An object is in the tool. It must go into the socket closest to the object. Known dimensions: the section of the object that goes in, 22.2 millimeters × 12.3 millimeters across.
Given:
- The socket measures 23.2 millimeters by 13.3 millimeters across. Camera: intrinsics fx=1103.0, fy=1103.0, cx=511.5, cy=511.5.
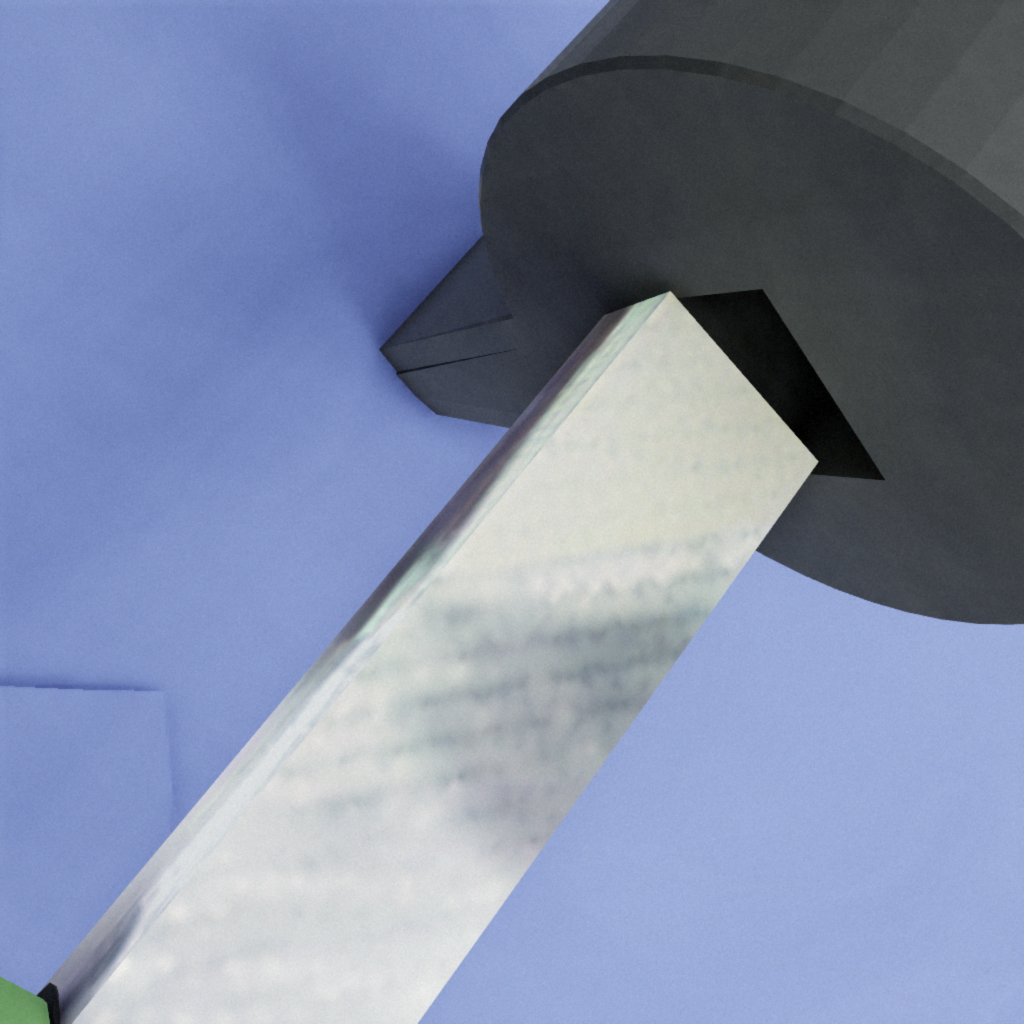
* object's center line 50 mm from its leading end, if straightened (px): [378, 816]
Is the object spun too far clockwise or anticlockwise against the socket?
anticlockwise
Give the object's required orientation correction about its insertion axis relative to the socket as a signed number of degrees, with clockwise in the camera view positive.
10.2°
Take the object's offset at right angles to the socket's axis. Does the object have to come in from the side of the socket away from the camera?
Yes
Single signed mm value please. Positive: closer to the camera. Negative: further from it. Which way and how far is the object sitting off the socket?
-5.5
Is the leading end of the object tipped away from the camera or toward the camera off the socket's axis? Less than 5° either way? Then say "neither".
neither
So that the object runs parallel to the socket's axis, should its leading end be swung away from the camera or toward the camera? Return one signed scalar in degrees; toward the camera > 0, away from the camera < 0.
-1.1
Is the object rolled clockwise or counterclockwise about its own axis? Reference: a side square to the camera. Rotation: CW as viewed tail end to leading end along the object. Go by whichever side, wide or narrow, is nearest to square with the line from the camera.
clockwise
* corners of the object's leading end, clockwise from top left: [603, 313], [670, 291], [819, 462], [741, 467]
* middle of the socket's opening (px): [770, 390]
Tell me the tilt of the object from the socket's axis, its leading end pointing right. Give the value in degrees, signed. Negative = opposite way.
0.4
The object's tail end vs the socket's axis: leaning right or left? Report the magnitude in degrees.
left, 0.4°
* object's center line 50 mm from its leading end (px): [375, 814]
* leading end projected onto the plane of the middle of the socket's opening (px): [711, 383]
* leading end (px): [709, 386]
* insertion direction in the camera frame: [0.60, -0.74, 0.30]
